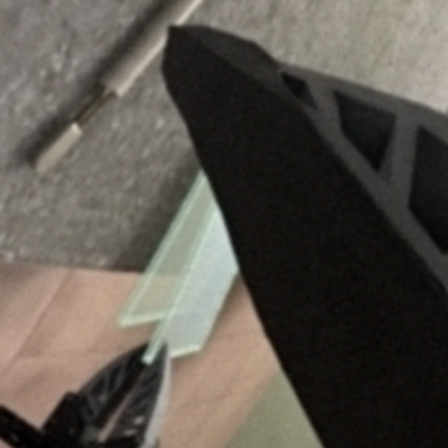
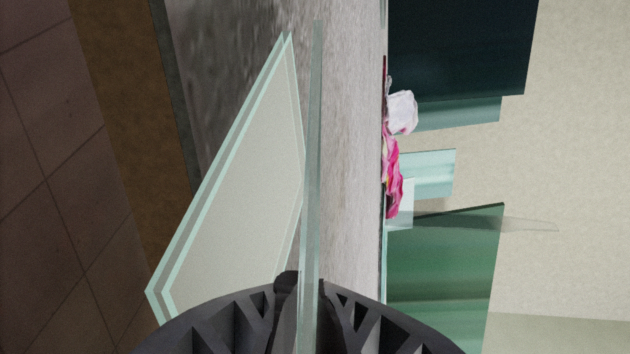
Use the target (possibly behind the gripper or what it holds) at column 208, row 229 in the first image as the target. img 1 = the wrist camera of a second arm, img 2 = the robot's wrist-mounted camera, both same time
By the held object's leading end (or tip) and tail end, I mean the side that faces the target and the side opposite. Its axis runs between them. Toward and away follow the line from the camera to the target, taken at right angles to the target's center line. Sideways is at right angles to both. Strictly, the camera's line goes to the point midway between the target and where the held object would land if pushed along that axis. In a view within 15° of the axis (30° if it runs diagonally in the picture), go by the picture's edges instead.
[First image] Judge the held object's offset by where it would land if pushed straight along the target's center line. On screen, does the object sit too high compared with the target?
No

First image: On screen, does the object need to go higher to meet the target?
Yes

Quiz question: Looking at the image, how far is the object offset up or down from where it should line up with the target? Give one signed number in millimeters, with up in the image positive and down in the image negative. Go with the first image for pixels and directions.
-10.4 mm

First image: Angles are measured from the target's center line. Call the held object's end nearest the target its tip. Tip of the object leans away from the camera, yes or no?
No

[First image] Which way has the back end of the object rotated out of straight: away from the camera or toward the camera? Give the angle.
Away from the camera, 4°

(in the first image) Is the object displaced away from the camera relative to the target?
No

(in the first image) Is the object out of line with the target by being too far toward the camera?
Yes

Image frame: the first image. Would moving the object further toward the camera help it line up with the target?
No

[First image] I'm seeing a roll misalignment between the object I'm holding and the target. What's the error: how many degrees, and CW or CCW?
3° CW

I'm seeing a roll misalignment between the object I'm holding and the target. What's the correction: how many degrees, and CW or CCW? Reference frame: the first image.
3° CCW

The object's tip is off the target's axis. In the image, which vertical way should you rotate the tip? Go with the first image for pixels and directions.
Up

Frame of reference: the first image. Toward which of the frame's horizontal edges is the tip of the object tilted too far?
Toward the bottom edge

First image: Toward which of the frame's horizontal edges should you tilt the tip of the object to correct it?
Toward the top edge
